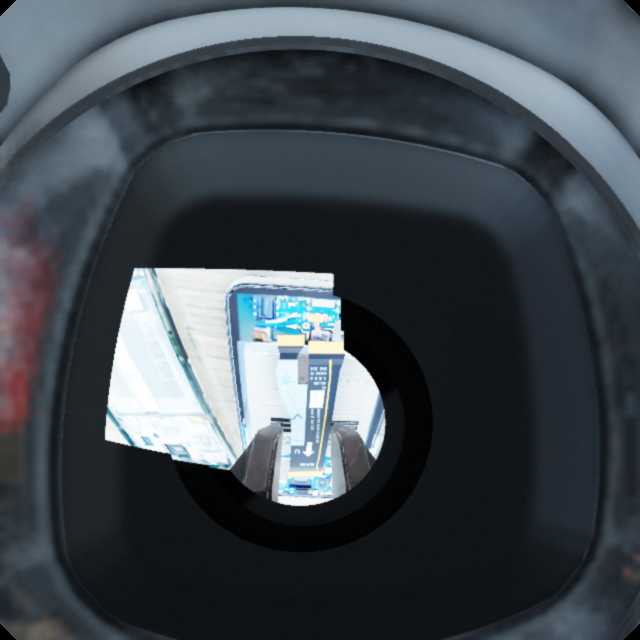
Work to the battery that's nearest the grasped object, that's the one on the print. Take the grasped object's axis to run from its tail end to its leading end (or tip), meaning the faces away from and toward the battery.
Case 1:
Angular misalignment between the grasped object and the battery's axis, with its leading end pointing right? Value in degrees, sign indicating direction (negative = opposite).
-1
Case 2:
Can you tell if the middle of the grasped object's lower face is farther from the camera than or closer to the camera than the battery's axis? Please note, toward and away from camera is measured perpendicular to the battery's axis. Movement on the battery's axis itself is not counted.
Closer
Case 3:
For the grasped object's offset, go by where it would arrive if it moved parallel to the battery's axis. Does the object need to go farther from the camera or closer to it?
Farther from the camera, by 4.4 mm.
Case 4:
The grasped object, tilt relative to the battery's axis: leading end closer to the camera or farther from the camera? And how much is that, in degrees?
0°
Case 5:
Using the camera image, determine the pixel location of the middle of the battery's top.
(311, 412)
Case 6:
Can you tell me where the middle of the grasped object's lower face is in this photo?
(310, 422)
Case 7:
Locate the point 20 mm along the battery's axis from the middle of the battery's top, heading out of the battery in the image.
(311, 446)
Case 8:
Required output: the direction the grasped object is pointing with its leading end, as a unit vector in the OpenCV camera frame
[-0.04, -0.51, 0.86]
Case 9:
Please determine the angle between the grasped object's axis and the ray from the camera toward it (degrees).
50°
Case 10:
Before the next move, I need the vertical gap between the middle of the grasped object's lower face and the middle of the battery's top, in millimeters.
10.3 mm
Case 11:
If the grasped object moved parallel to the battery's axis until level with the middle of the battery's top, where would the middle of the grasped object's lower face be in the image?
(310, 406)
